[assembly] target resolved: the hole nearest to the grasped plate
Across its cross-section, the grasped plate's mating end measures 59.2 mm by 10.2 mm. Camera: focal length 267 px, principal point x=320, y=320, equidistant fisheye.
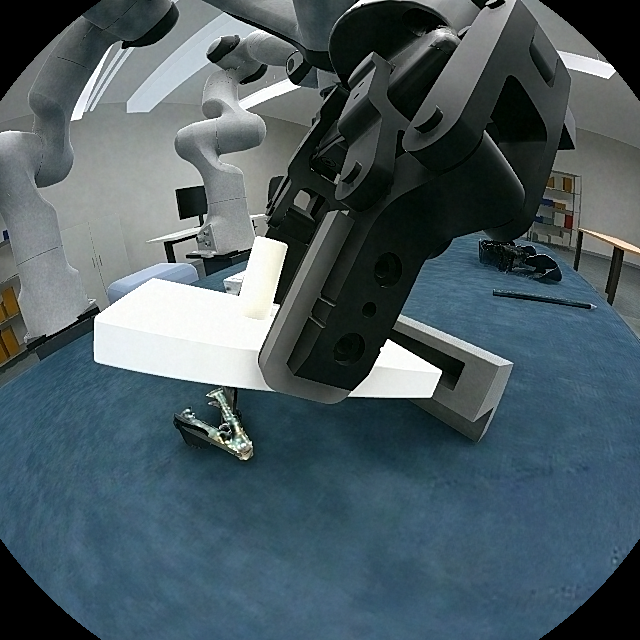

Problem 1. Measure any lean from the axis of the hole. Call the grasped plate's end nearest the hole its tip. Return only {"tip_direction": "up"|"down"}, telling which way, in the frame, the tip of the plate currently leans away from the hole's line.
{"tip_direction": "down"}

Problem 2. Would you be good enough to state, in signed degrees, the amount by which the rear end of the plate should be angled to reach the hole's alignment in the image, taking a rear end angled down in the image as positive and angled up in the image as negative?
+5°

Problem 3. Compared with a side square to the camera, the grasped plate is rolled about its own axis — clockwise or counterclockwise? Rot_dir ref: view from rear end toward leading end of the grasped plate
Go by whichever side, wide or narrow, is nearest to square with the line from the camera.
clockwise

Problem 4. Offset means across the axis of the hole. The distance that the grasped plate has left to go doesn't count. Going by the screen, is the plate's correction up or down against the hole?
The correction is up on the screen.

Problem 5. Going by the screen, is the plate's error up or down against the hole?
The error is down on the screen.

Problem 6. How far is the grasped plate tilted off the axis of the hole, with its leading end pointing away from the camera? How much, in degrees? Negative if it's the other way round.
-14

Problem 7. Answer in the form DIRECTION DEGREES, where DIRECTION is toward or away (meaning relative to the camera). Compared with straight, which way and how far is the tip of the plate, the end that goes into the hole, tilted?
toward 14

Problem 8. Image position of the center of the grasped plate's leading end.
x=389, y=353

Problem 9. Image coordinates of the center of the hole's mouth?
x=400, y=347

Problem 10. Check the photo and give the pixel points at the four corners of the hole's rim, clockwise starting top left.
x=358, y=313, x=465, y=363, x=453, y=391, x=351, y=335

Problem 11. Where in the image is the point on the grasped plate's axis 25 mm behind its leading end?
x=339, y=345

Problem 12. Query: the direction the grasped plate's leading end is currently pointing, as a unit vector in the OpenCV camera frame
[0.89, 0.18, 0.43]

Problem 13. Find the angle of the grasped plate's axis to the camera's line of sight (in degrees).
49

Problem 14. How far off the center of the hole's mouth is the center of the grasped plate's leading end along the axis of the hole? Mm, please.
7.5 mm

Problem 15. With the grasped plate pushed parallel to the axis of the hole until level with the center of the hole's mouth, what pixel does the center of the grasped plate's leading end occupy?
x=399, y=353

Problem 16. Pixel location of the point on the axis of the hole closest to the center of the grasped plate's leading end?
x=391, y=346
